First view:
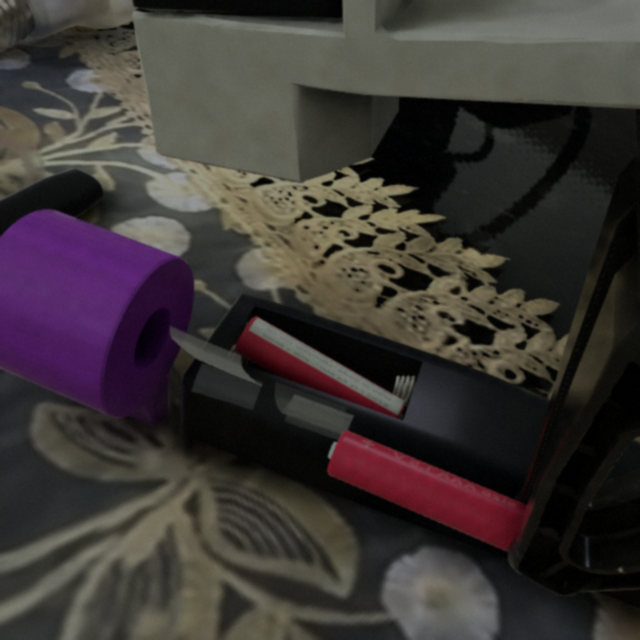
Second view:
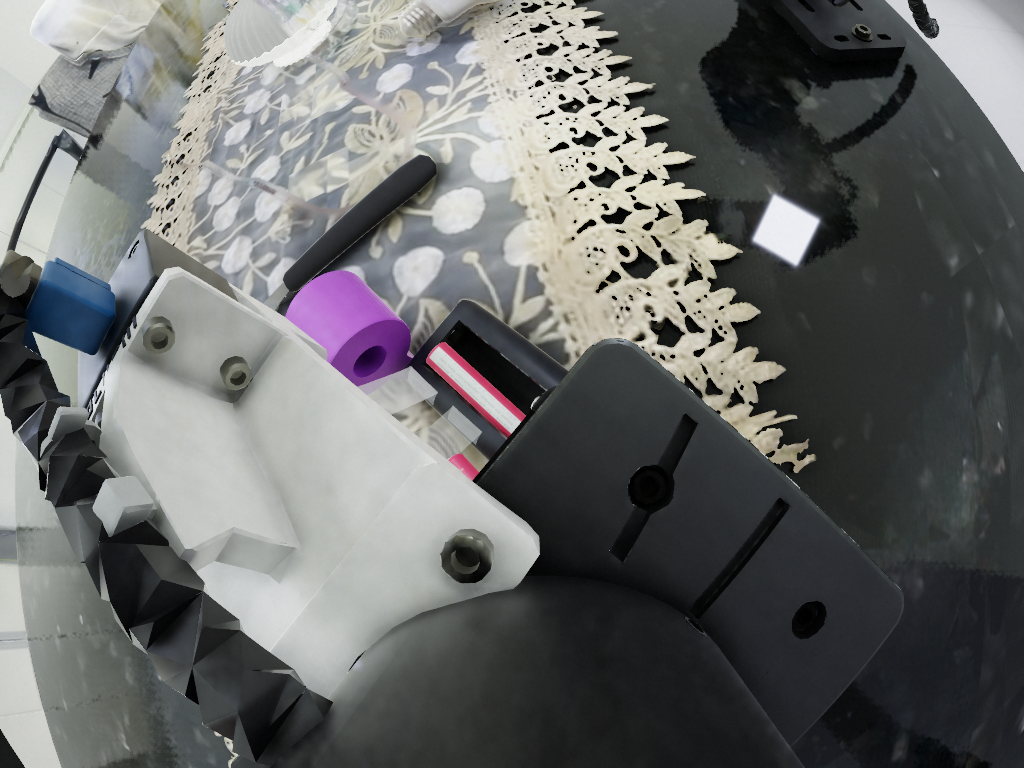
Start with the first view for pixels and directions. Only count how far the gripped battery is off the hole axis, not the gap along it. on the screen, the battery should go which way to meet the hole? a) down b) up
b
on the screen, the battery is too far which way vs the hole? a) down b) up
a
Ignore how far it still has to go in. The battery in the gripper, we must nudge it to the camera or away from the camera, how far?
To the camera, 1.8 mm.
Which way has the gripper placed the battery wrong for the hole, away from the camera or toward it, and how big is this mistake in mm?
Away from the camera, 1.8 mm.
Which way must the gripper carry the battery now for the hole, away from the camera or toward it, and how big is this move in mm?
Toward the camera, 1.8 mm.
